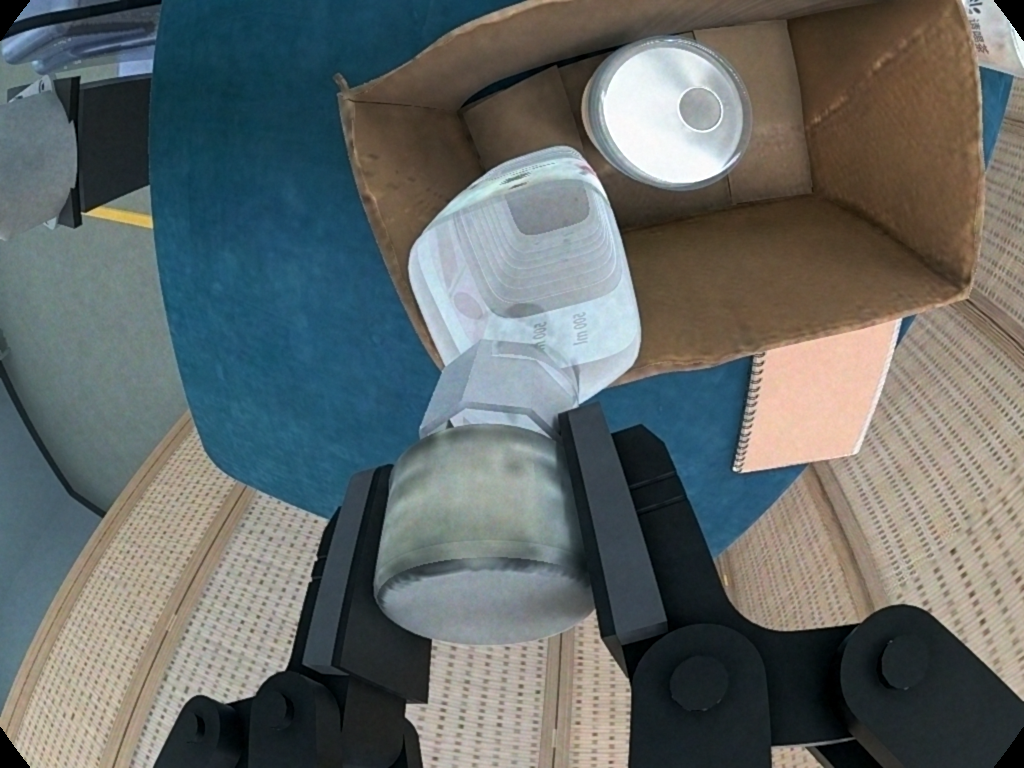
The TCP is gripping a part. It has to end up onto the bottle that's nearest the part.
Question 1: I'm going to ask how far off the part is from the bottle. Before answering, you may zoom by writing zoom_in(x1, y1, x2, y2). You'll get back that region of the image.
zoom_in(340, 330, 650, 640)
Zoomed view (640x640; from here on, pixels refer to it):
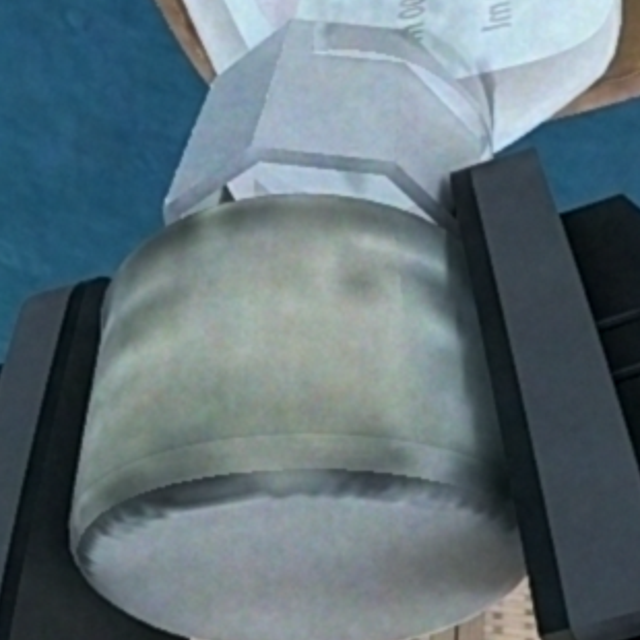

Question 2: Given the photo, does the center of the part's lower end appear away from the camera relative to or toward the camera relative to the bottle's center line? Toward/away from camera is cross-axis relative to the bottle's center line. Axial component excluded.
Away

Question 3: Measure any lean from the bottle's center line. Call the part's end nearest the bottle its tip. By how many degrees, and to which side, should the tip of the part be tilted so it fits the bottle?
8° to the right

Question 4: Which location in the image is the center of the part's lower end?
(303, 341)

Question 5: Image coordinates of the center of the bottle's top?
(317, 271)

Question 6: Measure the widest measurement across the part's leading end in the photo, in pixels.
401 px

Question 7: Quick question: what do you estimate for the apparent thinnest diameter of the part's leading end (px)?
256 px

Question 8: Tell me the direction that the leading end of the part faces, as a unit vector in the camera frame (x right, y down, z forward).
[-0.05, -0.59, 0.80]

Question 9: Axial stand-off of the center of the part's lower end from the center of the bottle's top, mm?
3.7 mm

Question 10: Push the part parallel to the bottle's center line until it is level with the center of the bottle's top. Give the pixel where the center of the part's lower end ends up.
(309, 306)
